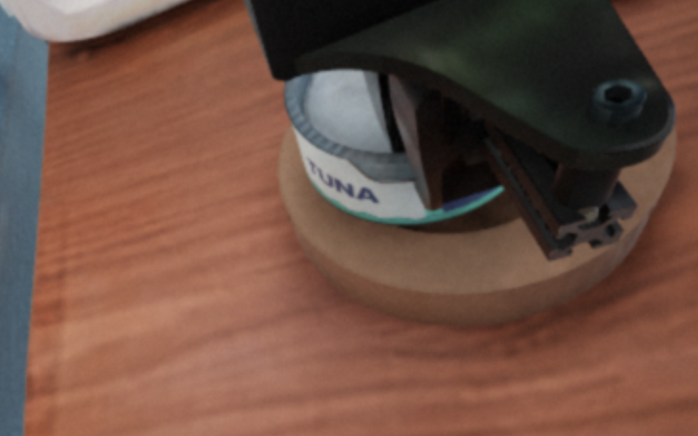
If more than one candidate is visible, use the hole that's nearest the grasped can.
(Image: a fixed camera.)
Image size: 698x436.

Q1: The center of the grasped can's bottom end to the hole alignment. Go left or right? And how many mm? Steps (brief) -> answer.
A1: Lower end at (410, 139), hole at (449, 138)
Gap along the axis ≈ 1.9 mm
Pushed straight in, it lands at (410, 143)
Its miss has a component of 38.4 px left
Scale that way ≈ 3.58 px/mm
Offset = 38.4 / 3.58 = 10.7 mm
Answer: Right, 10.7 mm
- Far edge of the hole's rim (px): (444, 58)
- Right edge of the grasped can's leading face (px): (534, 125)
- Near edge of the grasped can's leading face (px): (412, 227)
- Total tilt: 0 degrees
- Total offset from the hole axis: 10.7 mm
